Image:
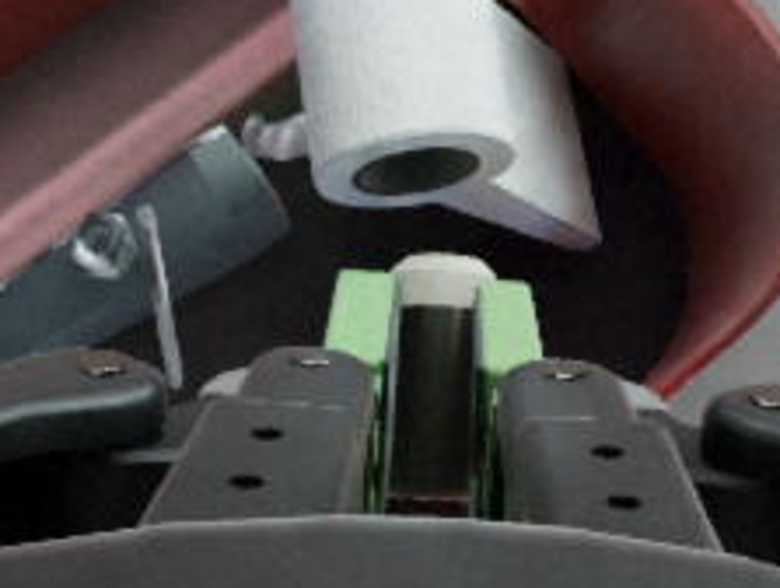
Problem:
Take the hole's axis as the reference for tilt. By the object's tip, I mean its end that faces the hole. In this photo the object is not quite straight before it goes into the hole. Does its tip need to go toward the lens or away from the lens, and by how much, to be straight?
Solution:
Away from the lens, 5°

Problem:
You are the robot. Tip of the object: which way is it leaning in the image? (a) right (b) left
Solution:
a

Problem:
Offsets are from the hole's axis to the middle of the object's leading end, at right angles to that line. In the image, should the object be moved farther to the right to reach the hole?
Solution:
No

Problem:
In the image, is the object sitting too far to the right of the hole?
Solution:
Yes
